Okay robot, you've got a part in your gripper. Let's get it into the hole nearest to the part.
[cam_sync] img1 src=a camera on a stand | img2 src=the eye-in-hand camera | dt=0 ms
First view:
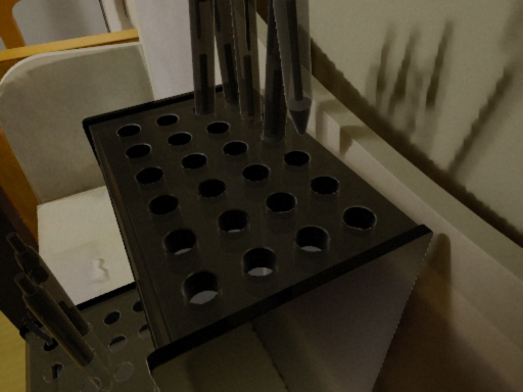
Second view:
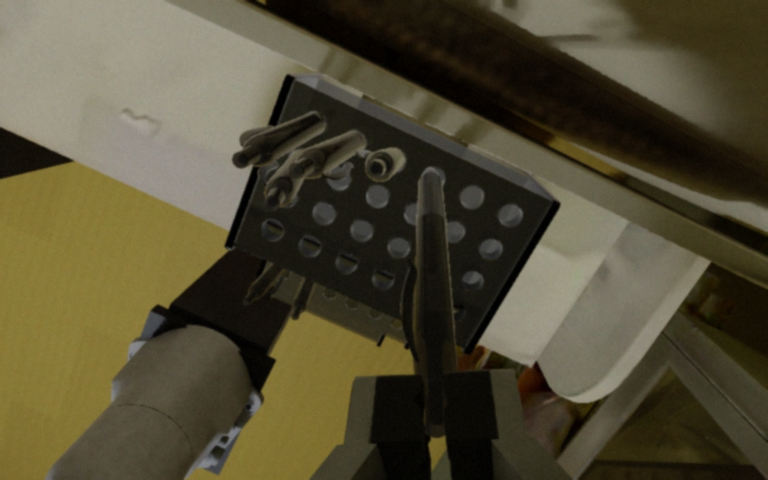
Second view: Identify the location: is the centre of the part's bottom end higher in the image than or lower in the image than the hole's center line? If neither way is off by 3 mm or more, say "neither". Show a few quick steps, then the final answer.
Leading end at [429, 170], hole at [433, 179]
Gap along the axis ≈ 8.3 mm
Pushed straight in, it lands at [429, 167]
Its miss has a component of 12.6 px toward the top of the picture
Scale that way ≈ 2.11 px/mm
Offset = 12.6 / 2.11 = 6.0 mm
=> higher

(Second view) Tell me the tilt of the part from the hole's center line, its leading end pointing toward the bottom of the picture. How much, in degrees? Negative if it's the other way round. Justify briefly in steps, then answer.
Leading end at [429, 170]
50 mm back along its center line: [431, 219]
If it were straight, that would be at [432, 195]
The difference has a component of 25.4 px toward the bottom of the picture
At about 2.7 px/mm, that's 25.4 / 2.7 = 9.4 mm
Its tail end leans asin(9.4 / 50) = 11° that way, so its leading end points toward the top of the picture
=> -11

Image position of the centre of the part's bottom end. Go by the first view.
[301, 133]

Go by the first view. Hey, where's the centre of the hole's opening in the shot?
[296, 157]

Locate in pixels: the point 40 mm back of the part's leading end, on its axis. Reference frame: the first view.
[294, 40]

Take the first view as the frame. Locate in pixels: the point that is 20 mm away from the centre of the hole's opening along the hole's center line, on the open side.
[298, 115]

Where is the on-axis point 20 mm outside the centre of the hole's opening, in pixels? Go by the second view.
[434, 188]

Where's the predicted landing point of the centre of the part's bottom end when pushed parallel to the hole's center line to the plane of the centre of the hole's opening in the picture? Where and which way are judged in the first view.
[300, 150]

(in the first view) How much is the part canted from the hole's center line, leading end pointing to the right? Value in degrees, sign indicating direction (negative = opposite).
6

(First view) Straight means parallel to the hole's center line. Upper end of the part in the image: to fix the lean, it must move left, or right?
right
